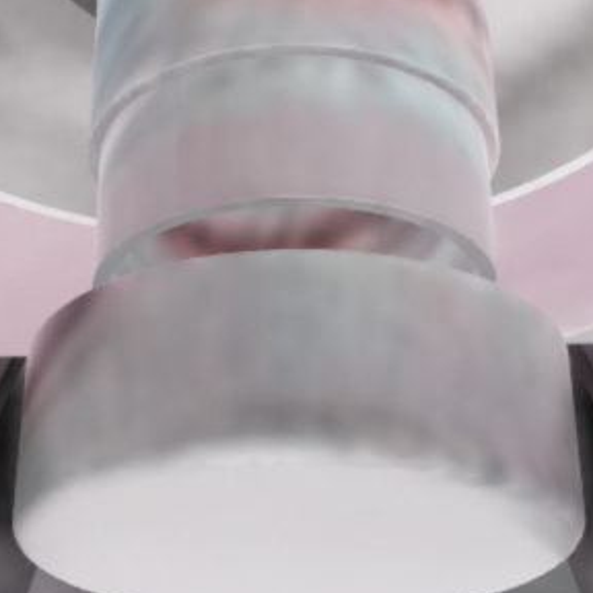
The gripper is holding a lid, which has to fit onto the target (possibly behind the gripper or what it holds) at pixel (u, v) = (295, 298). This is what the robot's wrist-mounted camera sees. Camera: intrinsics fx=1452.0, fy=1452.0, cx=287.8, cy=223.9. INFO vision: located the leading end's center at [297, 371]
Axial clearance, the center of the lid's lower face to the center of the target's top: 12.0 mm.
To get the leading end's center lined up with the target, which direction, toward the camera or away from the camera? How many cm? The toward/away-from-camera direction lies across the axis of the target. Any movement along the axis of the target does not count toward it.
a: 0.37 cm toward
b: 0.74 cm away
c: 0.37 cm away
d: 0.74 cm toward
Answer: b

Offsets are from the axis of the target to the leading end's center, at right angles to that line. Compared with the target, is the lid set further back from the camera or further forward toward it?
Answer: Further forward

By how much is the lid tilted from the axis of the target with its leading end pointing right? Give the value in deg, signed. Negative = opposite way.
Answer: 0.4

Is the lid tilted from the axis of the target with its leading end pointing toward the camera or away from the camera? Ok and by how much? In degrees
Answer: away, 0.3°
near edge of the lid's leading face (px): [295, 247]
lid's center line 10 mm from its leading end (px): [298, 463]
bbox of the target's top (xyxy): [95, 199, 497, 375]
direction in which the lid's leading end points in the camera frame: [0.00, -0.88, 0.48]
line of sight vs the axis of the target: 64.5°
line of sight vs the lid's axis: 67.1°
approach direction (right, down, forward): [-0.01, -0.88, 0.48]
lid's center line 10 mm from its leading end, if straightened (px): [298, 463]
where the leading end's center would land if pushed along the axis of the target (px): [295, 269]
